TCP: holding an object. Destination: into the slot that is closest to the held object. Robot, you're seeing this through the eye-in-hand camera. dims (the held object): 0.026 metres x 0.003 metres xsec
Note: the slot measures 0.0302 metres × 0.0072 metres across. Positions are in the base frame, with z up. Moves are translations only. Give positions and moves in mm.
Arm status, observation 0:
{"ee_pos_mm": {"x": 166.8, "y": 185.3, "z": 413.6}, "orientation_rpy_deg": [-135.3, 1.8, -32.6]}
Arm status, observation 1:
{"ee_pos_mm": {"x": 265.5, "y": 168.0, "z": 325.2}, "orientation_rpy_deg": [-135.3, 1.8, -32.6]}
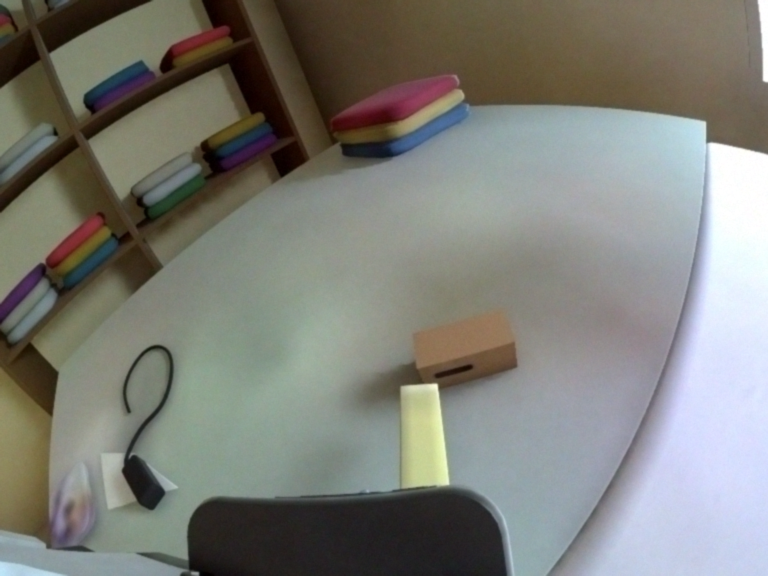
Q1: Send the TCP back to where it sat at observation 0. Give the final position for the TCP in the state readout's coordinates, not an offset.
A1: {"x": 166.8, "y": 185.3, "z": 413.6}
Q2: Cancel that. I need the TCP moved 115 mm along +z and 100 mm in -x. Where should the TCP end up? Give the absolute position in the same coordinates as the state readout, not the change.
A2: {"x": 165.5, "y": 168.0, "z": 440.2}
